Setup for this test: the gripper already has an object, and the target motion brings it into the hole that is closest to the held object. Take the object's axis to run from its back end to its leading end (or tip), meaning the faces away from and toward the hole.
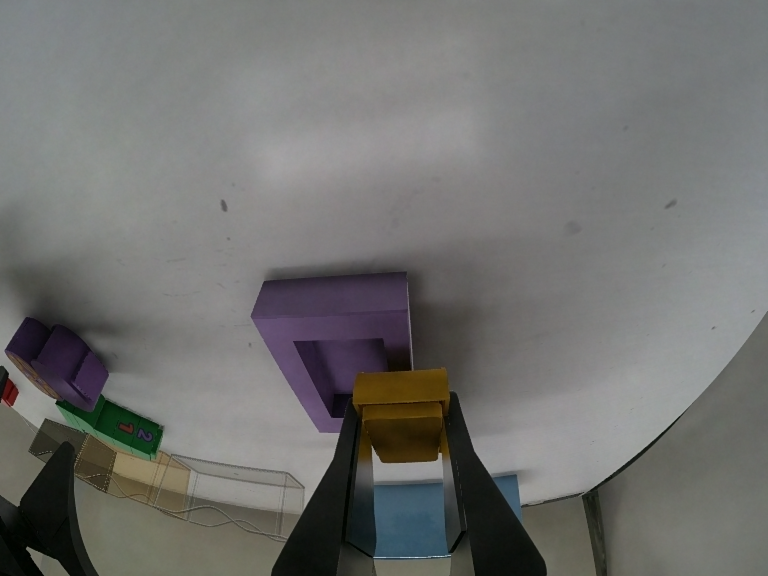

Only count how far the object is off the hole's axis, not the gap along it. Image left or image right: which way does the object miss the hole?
Image right

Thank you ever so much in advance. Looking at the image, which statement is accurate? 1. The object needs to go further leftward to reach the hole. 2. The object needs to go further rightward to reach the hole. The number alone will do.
1

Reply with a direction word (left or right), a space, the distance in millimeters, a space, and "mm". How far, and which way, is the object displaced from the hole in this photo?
right 22.8 mm

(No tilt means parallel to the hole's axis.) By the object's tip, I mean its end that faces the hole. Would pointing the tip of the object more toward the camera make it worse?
Yes

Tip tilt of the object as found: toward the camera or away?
As found, the tip is tilted 2.9° toward the camera.

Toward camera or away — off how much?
1.5 mm away from the camera.
